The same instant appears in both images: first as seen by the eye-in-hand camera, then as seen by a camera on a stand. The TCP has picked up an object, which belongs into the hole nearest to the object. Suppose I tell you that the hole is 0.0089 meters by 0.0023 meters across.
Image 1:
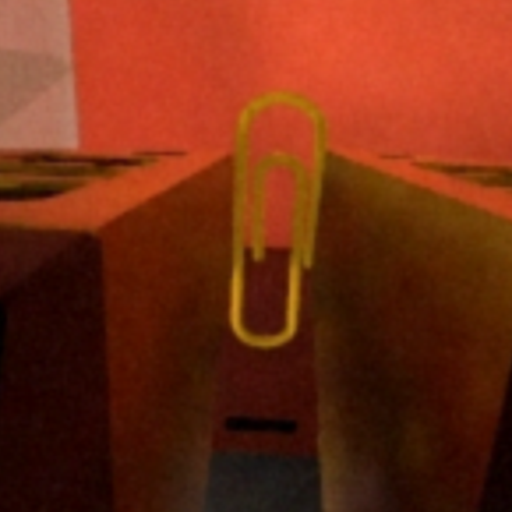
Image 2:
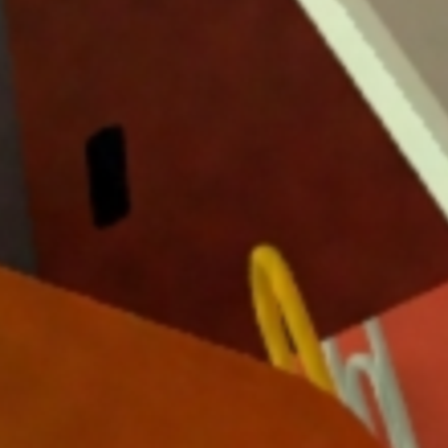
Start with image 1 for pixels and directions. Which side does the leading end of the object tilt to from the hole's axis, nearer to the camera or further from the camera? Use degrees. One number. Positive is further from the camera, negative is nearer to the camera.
10
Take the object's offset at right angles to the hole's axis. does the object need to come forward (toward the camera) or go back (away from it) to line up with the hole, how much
forward, 4.5 mm
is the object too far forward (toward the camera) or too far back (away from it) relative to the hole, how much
too far back, 4.5 mm
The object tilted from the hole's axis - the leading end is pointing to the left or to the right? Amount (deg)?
1° left
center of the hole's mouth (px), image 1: [261, 425]
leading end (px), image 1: [263, 345]
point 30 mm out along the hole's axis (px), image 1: [267, 203]
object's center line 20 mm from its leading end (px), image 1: [269, 214]
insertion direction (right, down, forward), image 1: [-0.01, 0.89, 0.45]
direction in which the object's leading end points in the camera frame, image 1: [-0.02, 0.80, 0.60]
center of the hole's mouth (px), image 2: [108, 177]
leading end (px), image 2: [257, 257]
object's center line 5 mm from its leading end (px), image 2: [288, 335]
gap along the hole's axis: 8.4 mm
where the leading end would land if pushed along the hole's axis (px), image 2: [182, 143]
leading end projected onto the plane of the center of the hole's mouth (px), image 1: [261, 400]
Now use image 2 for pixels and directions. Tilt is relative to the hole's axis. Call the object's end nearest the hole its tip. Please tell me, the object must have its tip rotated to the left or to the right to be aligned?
To the left.
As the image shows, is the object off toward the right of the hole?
Yes
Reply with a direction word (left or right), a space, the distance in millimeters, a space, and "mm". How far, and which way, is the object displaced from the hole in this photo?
right 4.3 mm
